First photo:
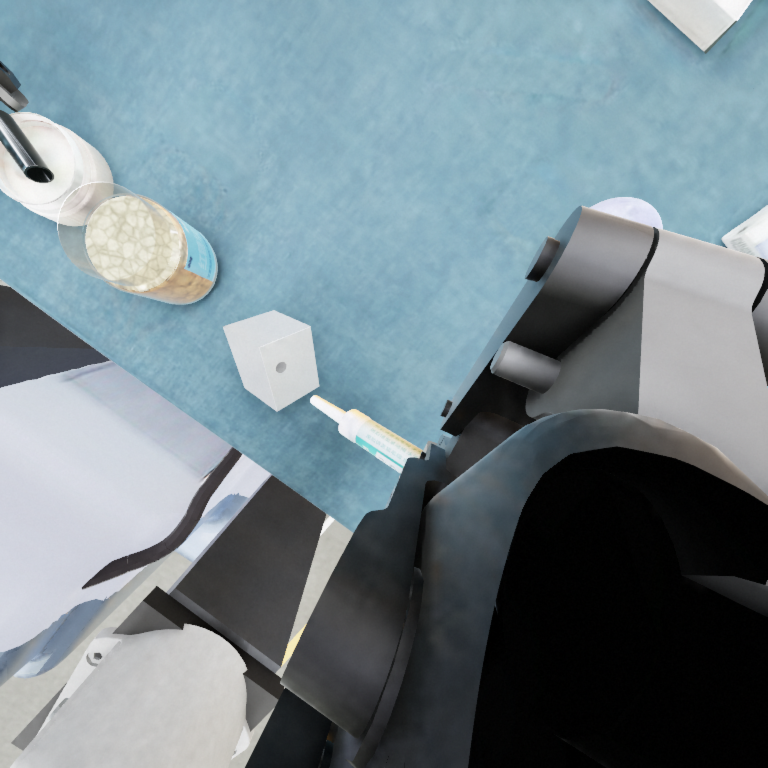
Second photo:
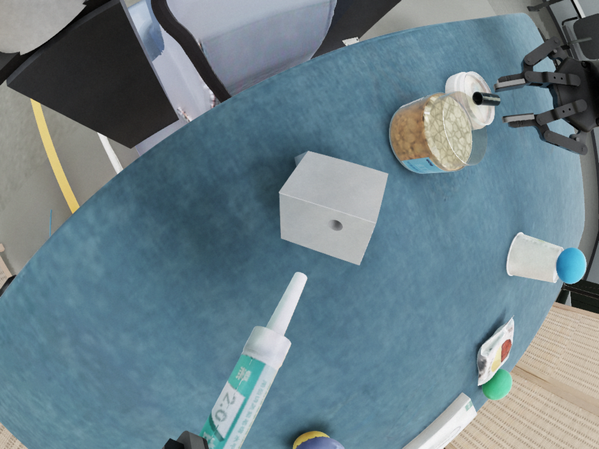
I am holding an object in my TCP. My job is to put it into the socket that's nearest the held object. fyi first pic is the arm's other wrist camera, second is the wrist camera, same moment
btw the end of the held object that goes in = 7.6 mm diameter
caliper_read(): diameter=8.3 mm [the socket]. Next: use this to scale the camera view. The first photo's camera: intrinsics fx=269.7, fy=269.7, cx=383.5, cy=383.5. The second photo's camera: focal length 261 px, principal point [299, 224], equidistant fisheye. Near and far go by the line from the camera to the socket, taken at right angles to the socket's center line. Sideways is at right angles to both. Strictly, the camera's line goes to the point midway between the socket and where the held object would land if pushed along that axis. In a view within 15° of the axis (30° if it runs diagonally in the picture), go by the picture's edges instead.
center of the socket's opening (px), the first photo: [281, 367]
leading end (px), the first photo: [313, 399]
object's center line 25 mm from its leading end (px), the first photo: [342, 417]
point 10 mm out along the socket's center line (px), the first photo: [290, 372]
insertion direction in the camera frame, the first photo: [-0.79, -0.39, 0.48]
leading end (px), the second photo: [301, 275]
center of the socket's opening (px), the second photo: [335, 225]
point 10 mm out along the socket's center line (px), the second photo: [329, 238]
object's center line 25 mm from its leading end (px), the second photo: [278, 324]
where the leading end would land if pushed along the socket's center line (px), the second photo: [328, 216]
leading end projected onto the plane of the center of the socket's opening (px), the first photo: [276, 376]
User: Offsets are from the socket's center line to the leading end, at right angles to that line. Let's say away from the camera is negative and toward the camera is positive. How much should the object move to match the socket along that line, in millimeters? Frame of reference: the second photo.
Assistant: -4.1 mm
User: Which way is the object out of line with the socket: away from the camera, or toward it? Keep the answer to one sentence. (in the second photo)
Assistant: It is out of line toward the camera.
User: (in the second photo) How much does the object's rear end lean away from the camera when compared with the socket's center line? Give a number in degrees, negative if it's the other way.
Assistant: -1
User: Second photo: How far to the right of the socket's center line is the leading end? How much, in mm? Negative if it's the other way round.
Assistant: -5.3
